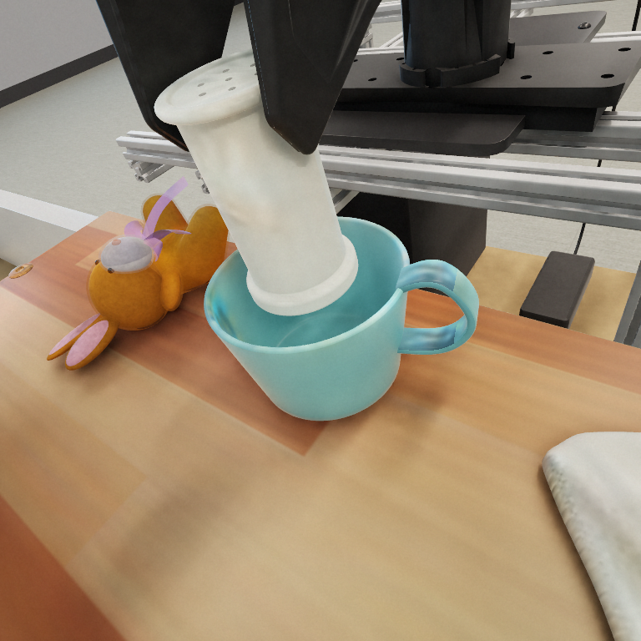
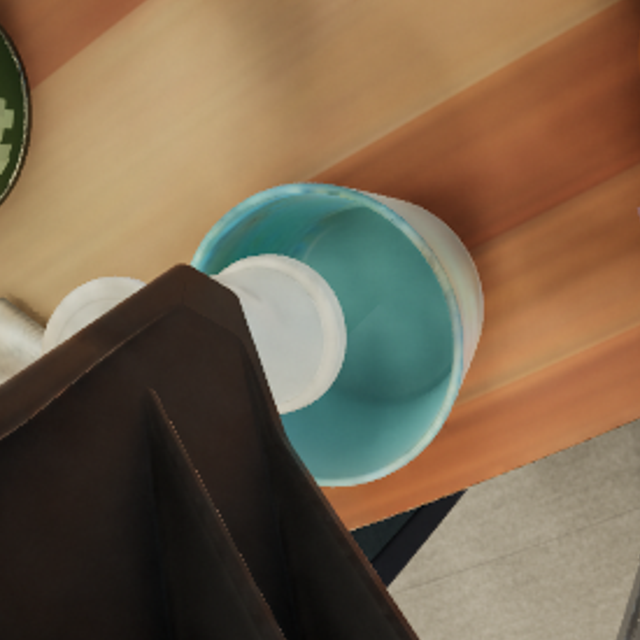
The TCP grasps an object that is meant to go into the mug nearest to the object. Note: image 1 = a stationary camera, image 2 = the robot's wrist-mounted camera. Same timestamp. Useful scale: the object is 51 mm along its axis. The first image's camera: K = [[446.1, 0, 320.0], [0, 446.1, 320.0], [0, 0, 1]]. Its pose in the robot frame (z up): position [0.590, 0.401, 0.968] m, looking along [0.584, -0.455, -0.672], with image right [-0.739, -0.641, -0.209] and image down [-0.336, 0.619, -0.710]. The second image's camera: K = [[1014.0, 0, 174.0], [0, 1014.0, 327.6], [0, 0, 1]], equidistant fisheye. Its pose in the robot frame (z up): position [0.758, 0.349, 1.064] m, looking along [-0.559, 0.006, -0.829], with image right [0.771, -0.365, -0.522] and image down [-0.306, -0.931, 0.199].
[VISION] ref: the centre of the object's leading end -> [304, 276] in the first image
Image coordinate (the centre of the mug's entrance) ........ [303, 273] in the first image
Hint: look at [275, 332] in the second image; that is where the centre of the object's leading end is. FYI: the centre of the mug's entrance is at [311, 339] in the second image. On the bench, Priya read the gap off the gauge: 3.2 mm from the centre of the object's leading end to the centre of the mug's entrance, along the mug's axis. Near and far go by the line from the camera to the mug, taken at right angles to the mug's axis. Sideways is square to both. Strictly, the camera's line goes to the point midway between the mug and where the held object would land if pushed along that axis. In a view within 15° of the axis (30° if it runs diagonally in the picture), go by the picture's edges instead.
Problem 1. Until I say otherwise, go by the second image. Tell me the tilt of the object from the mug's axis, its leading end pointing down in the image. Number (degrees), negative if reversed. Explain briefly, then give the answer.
Leading end at [275, 332]
10 mm back along its center line: [250, 340]
If it were straight, that would be at [251, 344]
The difference has a component of 3.8 px up in the image
At about 5.58 px/mm, that's 3.8 / 5.58 = 0.7 mm
Its rear end leans asin(0.7 / 10) = 4° that way, so its leading end points down in the image
So: 4
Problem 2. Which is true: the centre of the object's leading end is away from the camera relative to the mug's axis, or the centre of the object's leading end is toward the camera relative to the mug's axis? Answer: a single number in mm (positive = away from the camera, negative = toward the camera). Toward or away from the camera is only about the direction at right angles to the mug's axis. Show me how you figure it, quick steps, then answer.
The second image: leading end at [275, 332], mug at [311, 339]
The first image: leading end at [304, 276], mug at [303, 273]
Let g be the gap along the axis, d the offset away from the second image's camera, and s the offset downward in the second image
s ≈ -4.1 mm
In the second image it looks 5.4 mm out along the axis: 0.46 g + 0.89 d + 0.02 s = 5.4
In the first image it looks -1.0 mm out along the axis: 0.81 g - 0.43 d + 0.4 s = -1.0
Solving: g = 3.2 mm, d = 4.5 mm
So: 4.5
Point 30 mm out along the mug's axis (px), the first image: [273, 173]
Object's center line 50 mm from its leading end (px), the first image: [229, 80]
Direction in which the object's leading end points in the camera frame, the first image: [0.26, 0.67, 0.70]
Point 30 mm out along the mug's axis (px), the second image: [236, 378]
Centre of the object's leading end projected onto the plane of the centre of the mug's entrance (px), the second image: [283, 329]
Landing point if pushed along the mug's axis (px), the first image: [307, 285]
